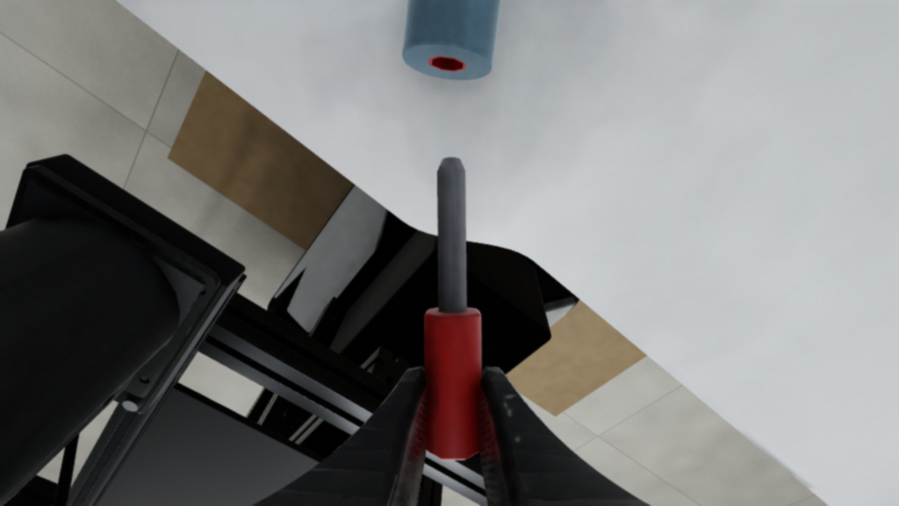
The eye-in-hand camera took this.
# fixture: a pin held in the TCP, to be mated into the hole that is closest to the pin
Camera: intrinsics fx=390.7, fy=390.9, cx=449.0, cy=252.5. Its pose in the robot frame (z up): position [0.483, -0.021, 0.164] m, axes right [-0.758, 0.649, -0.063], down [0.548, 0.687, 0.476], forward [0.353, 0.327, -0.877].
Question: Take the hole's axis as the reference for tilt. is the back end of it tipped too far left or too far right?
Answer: right
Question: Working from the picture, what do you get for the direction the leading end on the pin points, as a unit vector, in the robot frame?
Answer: [-0.55, -0.70, -0.45]
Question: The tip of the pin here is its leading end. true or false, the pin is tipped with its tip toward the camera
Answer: false
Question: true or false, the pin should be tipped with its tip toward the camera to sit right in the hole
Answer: true
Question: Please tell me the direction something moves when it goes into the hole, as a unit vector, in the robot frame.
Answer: [-0.67, -0.63, -0.39]
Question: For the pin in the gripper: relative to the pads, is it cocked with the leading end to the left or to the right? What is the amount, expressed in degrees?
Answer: Left, 0.4°
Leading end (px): (451, 158)
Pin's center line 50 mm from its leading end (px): (452, 333)
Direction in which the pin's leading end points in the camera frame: [-0.01, -1.00, -0.03]
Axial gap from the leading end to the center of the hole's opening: 25 mm
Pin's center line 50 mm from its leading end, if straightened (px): (430, 329)
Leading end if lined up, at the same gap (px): (436, 156)
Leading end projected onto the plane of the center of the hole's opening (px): (462, 66)
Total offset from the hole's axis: 4 mm
